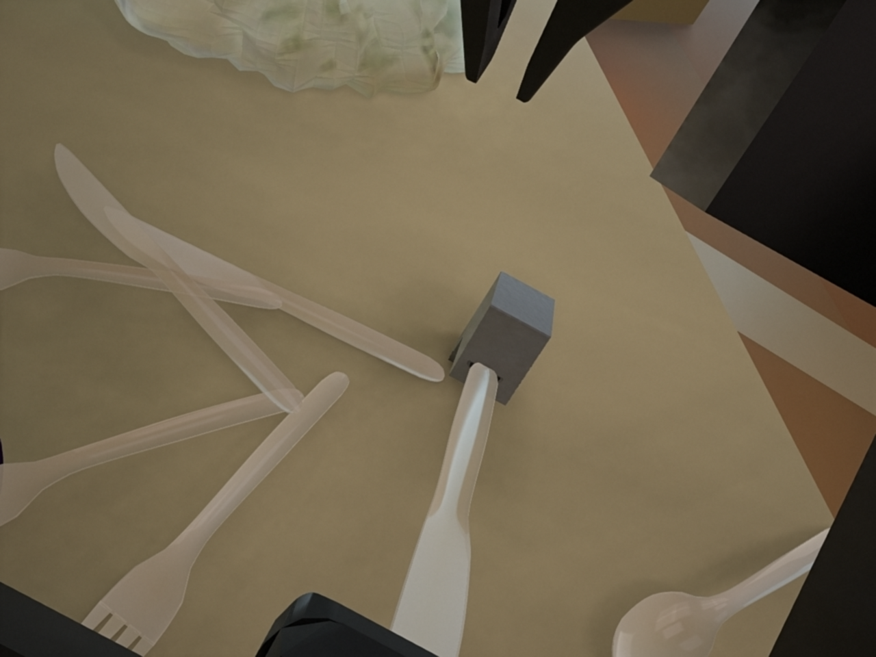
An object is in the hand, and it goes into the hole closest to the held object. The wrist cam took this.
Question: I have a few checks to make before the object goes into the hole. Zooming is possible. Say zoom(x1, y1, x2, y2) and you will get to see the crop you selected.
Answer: zoom(450, 340, 560, 450)
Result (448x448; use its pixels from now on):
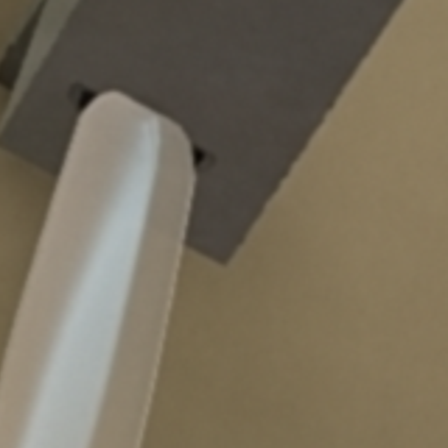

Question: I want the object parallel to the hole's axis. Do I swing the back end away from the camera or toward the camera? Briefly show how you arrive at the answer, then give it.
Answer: Leading end at (143, 108)
50 mm back along its center line: (74, 392)
If it were straight, that would be at (59, 410)
The difference has a component of 21.5 px toward the camera
At about 10.73 px/mm, that's 21.5 / 10.73 = 2.0 mm
Its back end leans asin(2.0 / 50) = 2° that way, so its leading end points away from the camera
Answer: Away

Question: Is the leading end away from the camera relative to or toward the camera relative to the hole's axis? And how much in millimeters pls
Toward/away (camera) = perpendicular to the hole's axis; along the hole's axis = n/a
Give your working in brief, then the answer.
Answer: Leading end at (143, 108), hole at (135, 136)
Gap along the axis ≈ 0.6 mm
Pushed straight in, it lands at (144, 105)
Its miss has a component of 32.8 px toward the camera
Scale that way ≈ 9.33 px/mm
Offset = 32.8 / 9.33 = 3.5 mm
Answer: Toward, 3.5 mm

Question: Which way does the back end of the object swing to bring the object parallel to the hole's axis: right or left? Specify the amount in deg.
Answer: Left, 1 degree

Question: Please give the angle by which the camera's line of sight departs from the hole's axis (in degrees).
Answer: 30 degrees

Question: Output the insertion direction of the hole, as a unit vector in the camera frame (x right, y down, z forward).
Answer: [0.19, -0.42, 0.89]

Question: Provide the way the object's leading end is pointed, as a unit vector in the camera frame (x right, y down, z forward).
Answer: [0.17, -0.39, 0.91]
